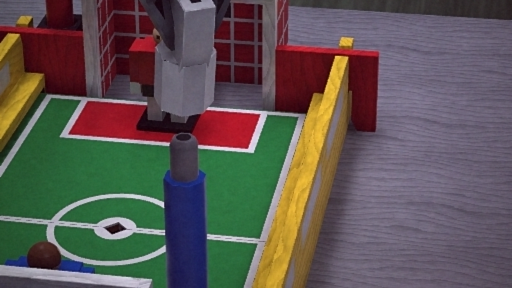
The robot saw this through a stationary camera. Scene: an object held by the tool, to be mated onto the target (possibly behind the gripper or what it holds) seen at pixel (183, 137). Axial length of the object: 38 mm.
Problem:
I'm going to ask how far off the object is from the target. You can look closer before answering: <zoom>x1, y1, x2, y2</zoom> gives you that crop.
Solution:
<zoom>90, 0, 300, 210</zoom>
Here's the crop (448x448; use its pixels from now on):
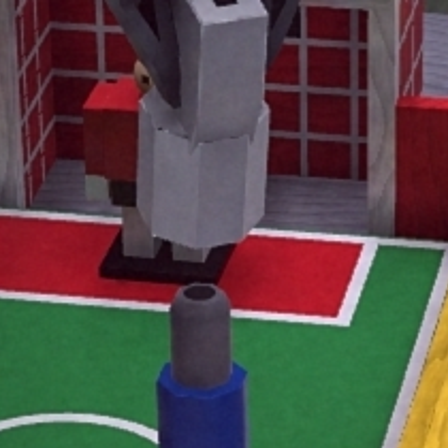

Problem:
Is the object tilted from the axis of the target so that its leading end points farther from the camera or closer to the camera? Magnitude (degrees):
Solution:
10° farther

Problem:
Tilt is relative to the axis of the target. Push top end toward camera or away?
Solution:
away

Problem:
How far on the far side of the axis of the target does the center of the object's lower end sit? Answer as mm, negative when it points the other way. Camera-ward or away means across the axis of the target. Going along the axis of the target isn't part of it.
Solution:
-0.6

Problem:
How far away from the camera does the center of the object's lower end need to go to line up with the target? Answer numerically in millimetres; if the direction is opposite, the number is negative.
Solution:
0.6

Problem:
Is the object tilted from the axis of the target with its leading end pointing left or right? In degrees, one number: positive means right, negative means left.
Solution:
-3
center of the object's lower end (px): (200, 212)
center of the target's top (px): (199, 292)
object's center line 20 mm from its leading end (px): (205, 91)
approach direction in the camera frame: [0.00, 0.88, 0.48]
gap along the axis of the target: 12.8 mm
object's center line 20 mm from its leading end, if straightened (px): (196, 77)
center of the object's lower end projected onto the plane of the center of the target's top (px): (202, 294)
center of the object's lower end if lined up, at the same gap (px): (197, 210)
